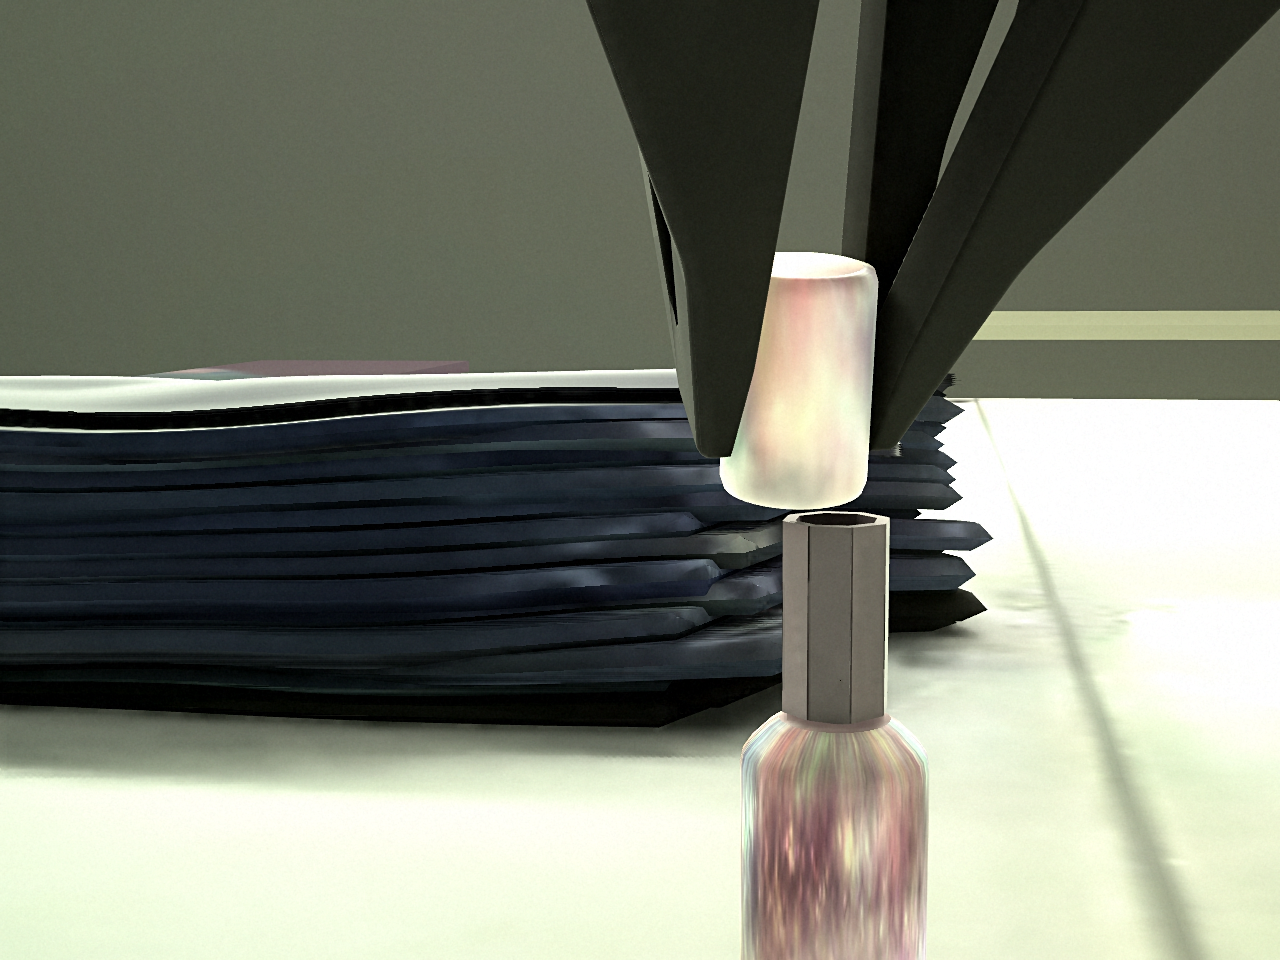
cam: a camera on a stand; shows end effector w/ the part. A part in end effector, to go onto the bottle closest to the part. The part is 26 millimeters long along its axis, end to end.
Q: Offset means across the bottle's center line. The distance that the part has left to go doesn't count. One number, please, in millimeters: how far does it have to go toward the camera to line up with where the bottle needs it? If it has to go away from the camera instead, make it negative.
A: -2.8 mm
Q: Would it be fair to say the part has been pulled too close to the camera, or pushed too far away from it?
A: pulled
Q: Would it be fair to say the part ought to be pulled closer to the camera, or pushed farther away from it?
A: pushed
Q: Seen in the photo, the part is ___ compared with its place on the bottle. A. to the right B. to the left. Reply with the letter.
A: B
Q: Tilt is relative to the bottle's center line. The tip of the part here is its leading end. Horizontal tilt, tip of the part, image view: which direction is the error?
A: Left
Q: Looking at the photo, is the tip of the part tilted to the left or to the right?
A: To the left.
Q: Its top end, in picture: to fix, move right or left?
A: left
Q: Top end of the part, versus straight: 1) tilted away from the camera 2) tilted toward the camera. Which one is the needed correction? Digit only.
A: 1
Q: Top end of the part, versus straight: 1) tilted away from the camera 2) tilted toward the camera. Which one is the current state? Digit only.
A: 2
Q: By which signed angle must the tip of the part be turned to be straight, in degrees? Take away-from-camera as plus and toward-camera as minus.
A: -12°
